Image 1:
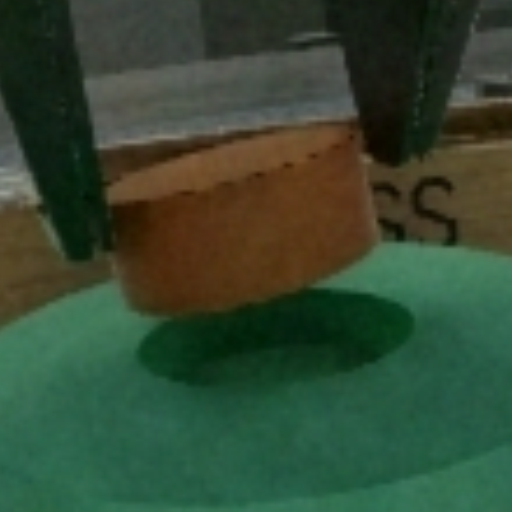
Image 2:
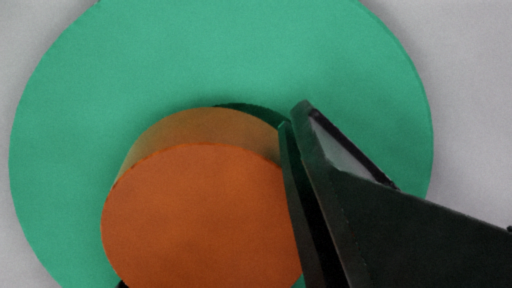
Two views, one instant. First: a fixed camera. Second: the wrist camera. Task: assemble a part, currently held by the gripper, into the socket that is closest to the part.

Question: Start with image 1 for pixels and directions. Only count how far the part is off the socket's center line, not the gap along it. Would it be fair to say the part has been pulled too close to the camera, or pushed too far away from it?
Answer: pushed
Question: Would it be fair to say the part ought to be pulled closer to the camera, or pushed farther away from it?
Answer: pulled
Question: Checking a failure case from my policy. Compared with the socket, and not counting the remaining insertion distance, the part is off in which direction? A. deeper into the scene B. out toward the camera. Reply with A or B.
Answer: A
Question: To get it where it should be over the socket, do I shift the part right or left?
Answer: right
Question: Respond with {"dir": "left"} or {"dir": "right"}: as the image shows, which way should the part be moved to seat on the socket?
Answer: {"dir": "right"}
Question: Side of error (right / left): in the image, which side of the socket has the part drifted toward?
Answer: Left
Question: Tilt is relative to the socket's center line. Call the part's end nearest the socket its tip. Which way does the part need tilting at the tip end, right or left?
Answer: Left
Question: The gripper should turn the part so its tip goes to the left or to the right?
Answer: So the tip goes to the left.
